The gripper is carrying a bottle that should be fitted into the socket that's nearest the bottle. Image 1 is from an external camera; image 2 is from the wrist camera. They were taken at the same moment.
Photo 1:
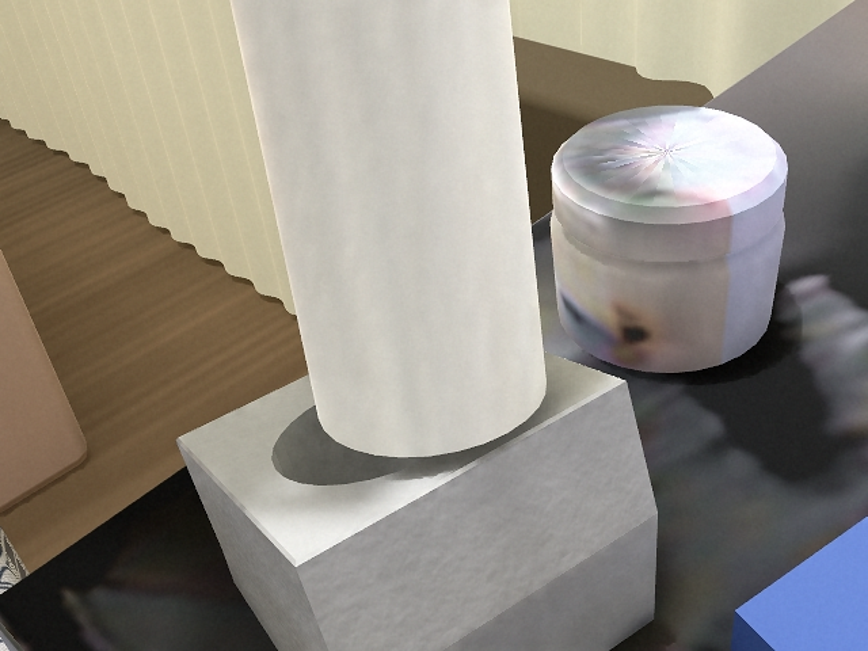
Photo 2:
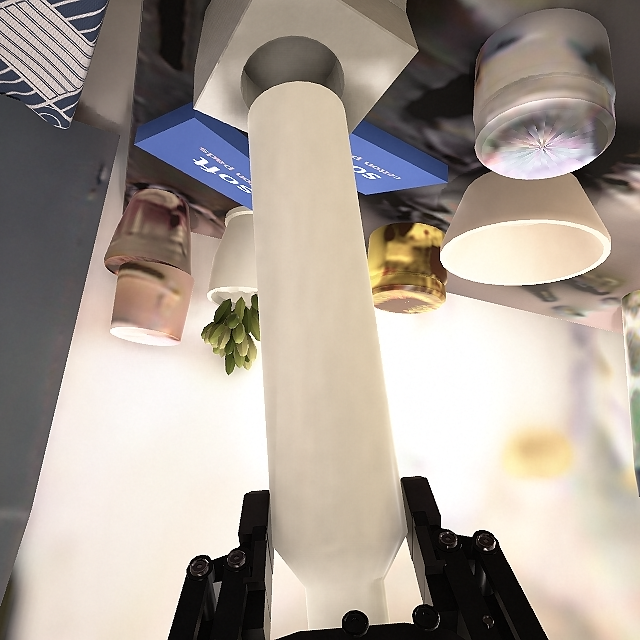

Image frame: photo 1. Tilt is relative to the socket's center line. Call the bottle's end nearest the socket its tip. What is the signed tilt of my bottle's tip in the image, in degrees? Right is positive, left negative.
-7.5°
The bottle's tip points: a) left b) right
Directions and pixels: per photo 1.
a
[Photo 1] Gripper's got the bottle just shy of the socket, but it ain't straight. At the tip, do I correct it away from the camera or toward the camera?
Toward
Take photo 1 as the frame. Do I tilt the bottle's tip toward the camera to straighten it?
Yes.
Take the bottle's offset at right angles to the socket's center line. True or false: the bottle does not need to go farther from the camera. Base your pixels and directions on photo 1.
False
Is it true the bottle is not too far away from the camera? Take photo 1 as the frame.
Yes
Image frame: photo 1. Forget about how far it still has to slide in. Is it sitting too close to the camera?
Yes
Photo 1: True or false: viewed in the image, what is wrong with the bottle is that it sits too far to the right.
True
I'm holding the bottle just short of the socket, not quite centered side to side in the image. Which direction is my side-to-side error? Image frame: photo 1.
Rightward.
